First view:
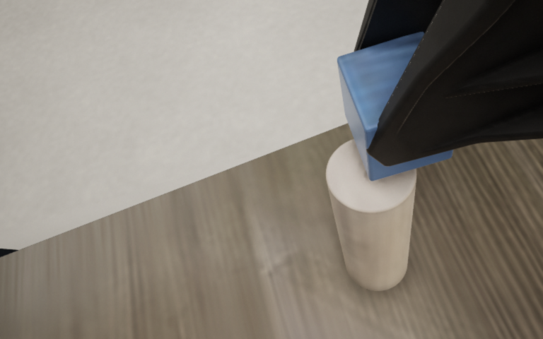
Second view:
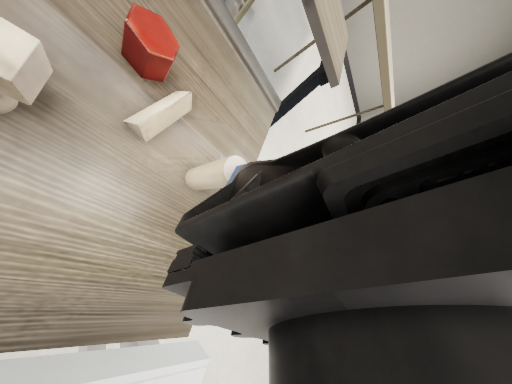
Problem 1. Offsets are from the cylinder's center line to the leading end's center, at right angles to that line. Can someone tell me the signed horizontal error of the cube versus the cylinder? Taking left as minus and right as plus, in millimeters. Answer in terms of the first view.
+8.6 mm

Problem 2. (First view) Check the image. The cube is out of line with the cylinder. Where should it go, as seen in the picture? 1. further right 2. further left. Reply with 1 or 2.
2

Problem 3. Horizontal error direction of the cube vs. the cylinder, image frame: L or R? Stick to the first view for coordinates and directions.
R

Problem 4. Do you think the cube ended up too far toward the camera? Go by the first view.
No
